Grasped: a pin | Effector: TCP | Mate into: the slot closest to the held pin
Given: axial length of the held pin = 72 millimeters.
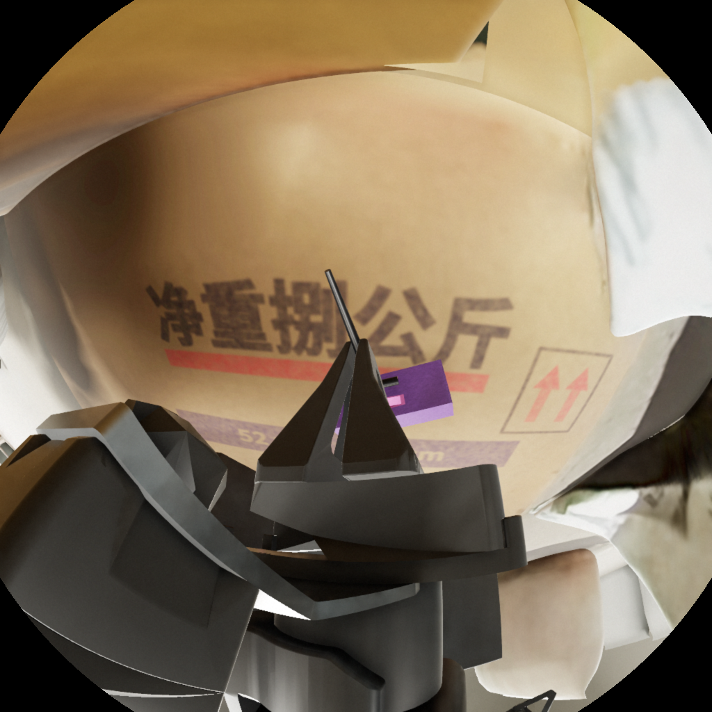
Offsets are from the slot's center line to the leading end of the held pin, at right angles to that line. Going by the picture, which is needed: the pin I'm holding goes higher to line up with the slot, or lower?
higher
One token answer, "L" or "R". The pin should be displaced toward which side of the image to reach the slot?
L
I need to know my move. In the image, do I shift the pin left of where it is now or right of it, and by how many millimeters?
Left of it, 4.7 mm
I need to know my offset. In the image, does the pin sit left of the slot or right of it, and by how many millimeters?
Right of it, 4.7 mm
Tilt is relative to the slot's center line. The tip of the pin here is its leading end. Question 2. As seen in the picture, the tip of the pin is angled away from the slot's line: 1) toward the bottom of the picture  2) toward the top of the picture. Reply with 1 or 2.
1
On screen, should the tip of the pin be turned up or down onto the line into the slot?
up
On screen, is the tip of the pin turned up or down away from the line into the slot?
down
